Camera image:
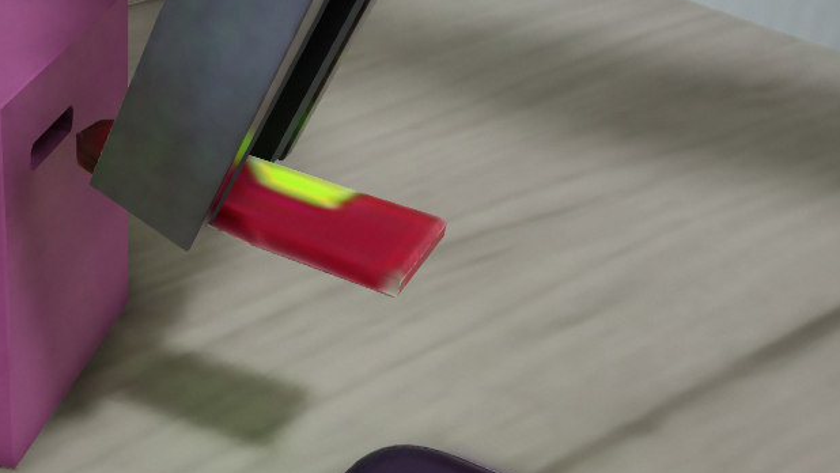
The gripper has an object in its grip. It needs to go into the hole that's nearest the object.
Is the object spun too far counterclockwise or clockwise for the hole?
Counterclockwise
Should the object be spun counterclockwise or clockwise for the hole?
Clockwise
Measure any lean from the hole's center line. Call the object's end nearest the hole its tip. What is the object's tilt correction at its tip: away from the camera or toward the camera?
The tip needs 6° toward the camera.
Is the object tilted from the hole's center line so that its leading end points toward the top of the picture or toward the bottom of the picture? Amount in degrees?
Up, 9°
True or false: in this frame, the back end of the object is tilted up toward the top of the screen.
False
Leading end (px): (82, 135)
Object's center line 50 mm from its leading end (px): (316, 218)
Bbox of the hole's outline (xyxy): [30, 105, 73, 170]
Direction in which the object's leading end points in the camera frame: [-0.89, -0.32, 0.31]
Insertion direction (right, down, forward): [-0.96, -0.16, 0.21]
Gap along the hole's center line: 6 mm
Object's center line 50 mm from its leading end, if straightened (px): (333, 175)
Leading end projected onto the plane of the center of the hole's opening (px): (52, 130)
